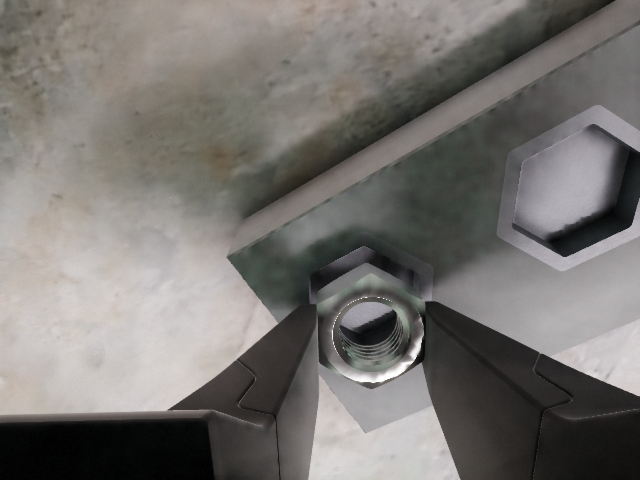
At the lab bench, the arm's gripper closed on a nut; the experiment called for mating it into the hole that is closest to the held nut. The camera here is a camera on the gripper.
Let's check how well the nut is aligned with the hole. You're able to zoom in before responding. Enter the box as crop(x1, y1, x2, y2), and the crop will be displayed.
crop(250, 230, 450, 430)
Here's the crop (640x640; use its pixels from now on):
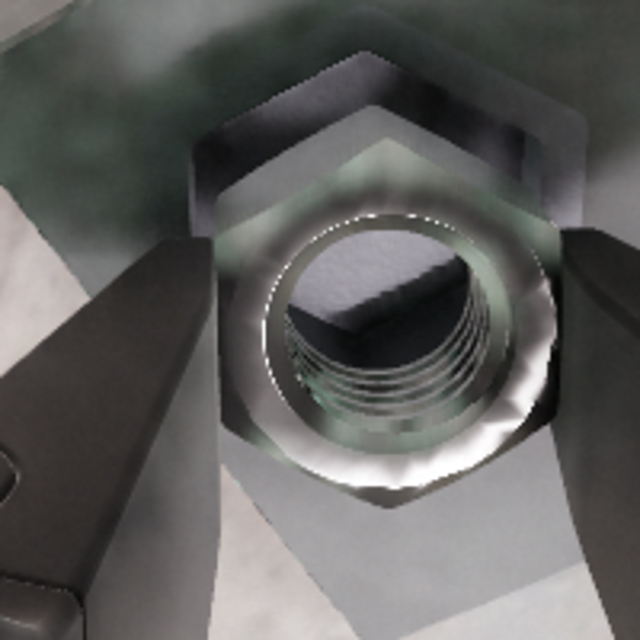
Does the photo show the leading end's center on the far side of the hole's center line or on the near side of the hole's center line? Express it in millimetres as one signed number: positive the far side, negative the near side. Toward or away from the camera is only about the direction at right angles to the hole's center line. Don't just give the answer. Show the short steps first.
Leading end at [372, 273], hole at [363, 230]
Gap along the axis ≈ 5.7 mm
Pushed straight in, it lands at [367, 231]
Its miss has a component of 2.2 px to the far side
Scale that way ≈ 10.57 px/mm
Offset = 2.2 / 10.57 = 0.2 mm
Final answer: 0.2
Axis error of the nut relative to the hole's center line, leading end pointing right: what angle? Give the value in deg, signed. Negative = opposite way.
-3
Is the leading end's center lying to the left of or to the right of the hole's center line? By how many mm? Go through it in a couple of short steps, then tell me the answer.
Leading end at [372, 273], hole at [363, 230]
Gap along the axis ≈ 5.7 mm
Pushed straight in, it lands at [367, 231]
Its miss has a component of 3.2 px right
Scale that way ≈ 12.58 px/mm
Offset = 3.2 / 12.58 = 0.3 mm
Final answer: 0.3 mm right
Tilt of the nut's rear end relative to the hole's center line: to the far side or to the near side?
Near side
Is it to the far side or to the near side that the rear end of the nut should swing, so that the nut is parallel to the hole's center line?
Far side
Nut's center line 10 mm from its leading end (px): [386, 322]
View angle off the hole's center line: 33°
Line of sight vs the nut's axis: 20°
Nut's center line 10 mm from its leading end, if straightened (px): [382, 355]
